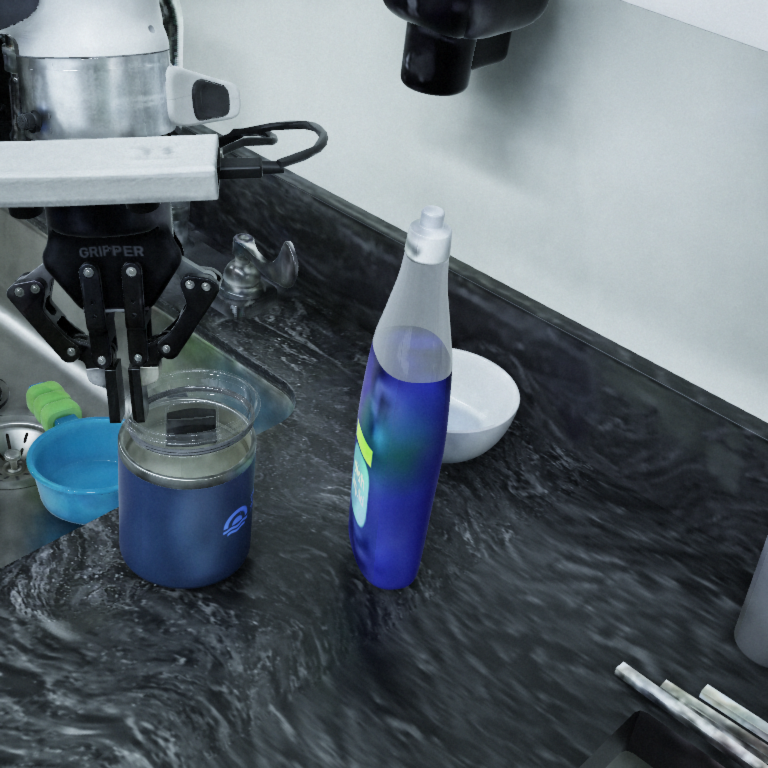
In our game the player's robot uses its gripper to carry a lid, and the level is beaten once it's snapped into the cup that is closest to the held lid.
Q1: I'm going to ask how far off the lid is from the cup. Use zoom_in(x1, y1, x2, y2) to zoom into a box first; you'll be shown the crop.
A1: zoom_in(20, 320, 280, 580)
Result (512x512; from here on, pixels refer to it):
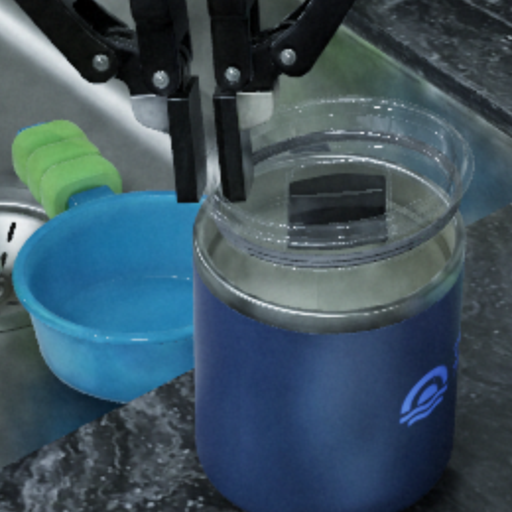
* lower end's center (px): [339, 207]
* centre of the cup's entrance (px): [330, 228]
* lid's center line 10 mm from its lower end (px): [336, 181]
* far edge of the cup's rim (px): [332, 154]
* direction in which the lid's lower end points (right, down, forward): [0.00, 0.86, 0.50]
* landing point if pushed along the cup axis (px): [339, 223]
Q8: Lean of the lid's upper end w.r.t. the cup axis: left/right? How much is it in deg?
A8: 6 degrees left
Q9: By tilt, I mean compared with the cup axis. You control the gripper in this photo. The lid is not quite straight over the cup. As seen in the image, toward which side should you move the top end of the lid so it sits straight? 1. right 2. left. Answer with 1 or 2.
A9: 1
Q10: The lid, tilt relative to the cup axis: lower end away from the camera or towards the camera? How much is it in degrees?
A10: 5 degrees towards
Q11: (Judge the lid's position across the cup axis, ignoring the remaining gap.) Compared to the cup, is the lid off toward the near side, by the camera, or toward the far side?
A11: Toward the far side, 3 mm.
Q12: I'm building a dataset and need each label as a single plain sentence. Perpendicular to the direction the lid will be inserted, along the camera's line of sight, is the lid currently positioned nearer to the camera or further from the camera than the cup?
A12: It is positioned further from the camera.
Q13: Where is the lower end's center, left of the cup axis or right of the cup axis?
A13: right
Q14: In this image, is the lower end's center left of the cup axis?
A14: no
